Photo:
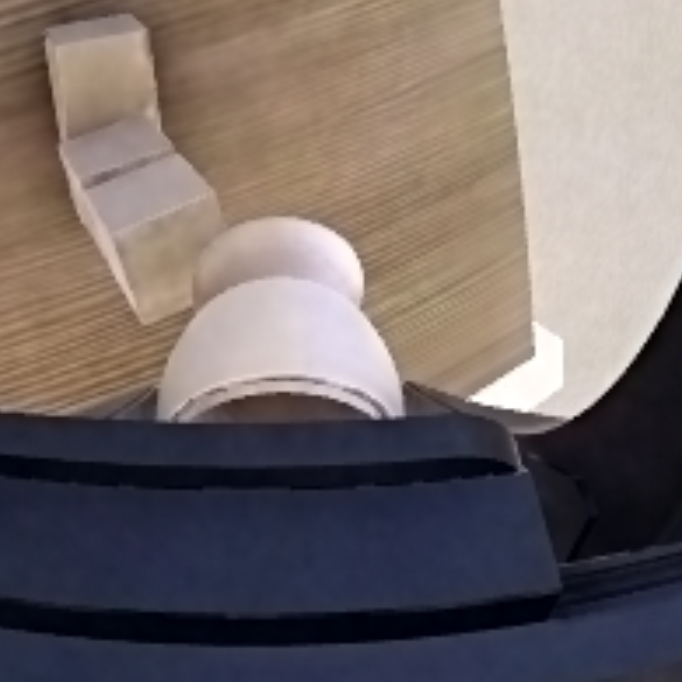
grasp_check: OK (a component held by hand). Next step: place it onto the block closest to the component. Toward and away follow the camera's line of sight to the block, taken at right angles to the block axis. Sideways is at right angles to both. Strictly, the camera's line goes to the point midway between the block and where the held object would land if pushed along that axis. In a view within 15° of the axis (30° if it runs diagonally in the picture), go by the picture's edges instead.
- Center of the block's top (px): (179, 262)
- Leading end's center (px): (277, 287)
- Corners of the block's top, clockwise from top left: (109, 237), (217, 192), (244, 283), (144, 328)
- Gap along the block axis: 21 mm
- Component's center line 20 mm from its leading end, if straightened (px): (317, 328)
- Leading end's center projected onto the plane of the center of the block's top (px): (242, 249)
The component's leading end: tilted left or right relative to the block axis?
Right
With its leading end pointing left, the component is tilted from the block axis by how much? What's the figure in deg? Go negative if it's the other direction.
-23.7
